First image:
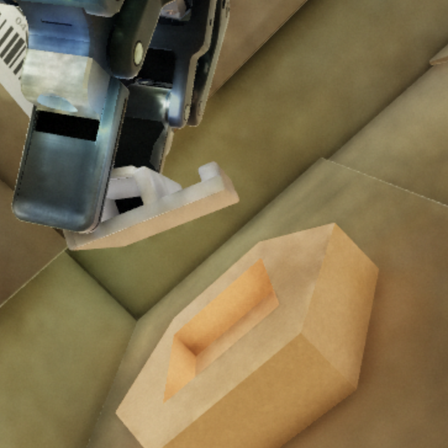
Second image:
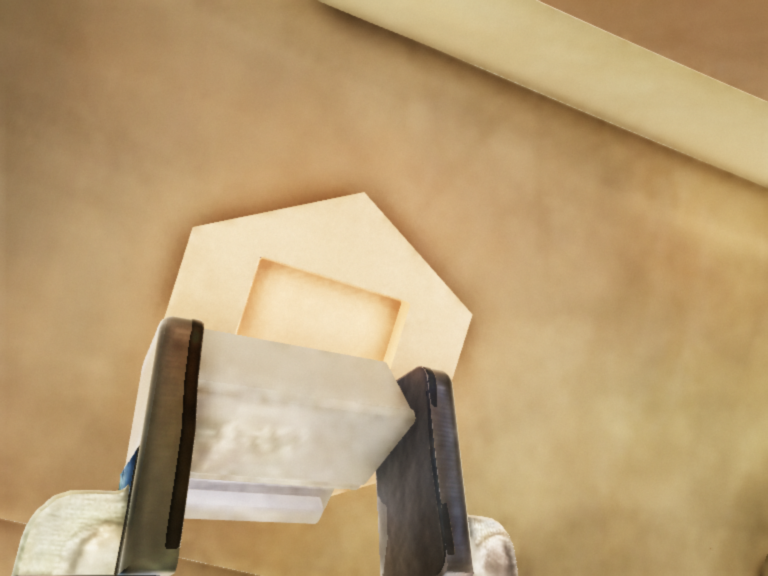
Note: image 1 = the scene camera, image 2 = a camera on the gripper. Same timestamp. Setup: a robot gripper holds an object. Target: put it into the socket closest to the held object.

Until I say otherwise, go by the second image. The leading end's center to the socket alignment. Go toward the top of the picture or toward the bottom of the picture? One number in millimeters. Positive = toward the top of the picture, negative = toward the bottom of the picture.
9
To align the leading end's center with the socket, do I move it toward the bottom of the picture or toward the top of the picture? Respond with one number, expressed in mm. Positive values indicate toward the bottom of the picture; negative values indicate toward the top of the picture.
-9
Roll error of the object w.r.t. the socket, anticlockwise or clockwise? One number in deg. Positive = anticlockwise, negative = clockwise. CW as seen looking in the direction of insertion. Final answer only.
0
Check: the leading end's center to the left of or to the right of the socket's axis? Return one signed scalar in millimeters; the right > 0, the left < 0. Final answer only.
-13
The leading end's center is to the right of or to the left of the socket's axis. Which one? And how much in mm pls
Left, 13 mm
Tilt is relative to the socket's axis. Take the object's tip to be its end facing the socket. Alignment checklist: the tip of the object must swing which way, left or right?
right
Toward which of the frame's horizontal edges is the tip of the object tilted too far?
Toward the top edge
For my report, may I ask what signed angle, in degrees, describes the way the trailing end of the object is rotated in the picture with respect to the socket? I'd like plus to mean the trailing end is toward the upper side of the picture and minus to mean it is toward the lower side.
-25°
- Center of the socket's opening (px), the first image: x=217, y=322
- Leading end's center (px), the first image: x=165, y=223
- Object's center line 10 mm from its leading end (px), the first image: x=153, y=191
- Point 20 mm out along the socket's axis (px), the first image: x=173, y=278
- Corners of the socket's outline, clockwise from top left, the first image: x=173, y=334, x=261, y=257, x=279, y=304, x=162, y=404
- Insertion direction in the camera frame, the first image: [0.70, 0.71, 0.08]
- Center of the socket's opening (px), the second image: x=314, y=354
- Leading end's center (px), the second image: x=263, y=423
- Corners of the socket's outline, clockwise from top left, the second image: x=259, y=255, x=411, y=302, x=365, y=447, x=211, y=408
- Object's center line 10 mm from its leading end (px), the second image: x=269, y=456
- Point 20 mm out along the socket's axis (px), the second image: x=319, y=367
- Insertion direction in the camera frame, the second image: [-0.18, -0.05, 0.98]
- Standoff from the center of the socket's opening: 35 mm
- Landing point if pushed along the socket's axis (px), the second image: x=266, y=387
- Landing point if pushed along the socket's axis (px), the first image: x=249, y=308
